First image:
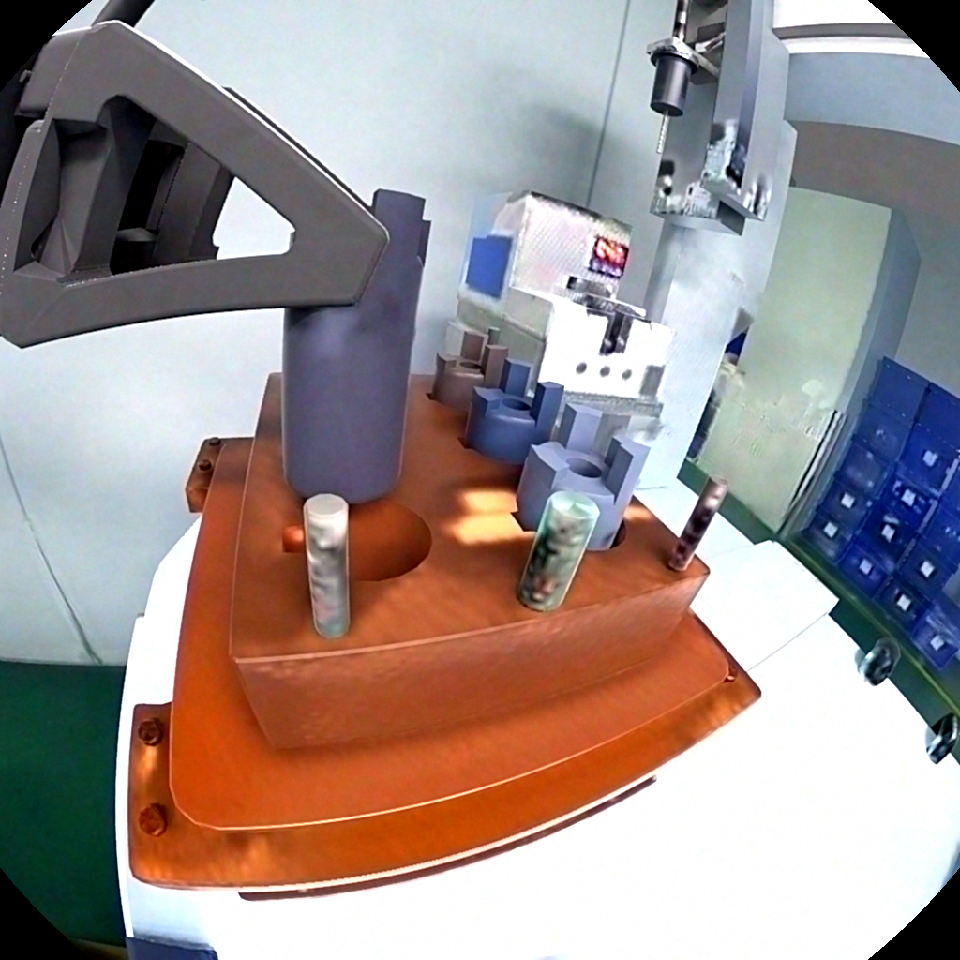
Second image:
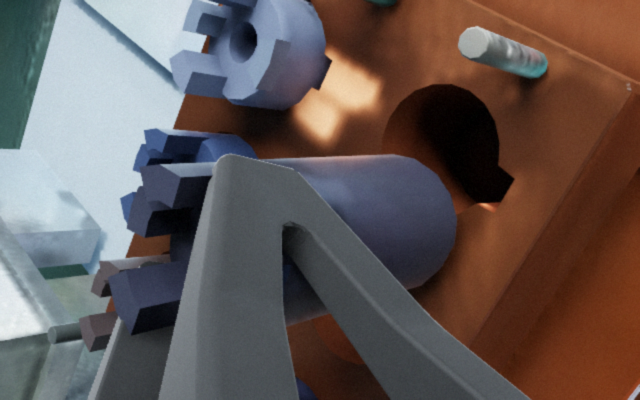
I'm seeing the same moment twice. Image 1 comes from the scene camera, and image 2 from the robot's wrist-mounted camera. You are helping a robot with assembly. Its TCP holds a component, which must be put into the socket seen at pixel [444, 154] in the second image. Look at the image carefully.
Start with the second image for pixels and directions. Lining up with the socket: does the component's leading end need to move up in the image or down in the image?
Up

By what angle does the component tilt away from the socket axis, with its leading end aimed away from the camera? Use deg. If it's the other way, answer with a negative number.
-2

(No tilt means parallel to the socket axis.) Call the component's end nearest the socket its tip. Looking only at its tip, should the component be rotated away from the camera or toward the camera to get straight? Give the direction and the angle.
Away from the camera, 2°

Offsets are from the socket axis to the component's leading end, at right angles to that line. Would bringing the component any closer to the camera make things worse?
No

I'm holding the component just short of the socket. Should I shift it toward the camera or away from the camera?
I should shift it toward the camera.

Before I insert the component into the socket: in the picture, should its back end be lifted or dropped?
Lifted

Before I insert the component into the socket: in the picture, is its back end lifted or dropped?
Dropped
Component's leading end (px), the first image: (342, 474)
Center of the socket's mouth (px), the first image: (357, 536)
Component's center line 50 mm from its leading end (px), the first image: (356, 257)
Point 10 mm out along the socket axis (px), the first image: (358, 498)
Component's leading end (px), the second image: (401, 222)
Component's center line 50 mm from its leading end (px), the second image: (222, 252)
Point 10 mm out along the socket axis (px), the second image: (420, 152)
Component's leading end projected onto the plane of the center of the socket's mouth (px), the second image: (415, 221)
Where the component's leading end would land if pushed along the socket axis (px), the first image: (341, 494)

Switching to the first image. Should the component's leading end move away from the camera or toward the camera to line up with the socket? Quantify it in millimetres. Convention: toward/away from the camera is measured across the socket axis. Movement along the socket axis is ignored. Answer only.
Toward, 16.1 mm

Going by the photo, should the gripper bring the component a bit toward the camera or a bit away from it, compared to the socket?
A bit toward the camera, 16.1 mm.
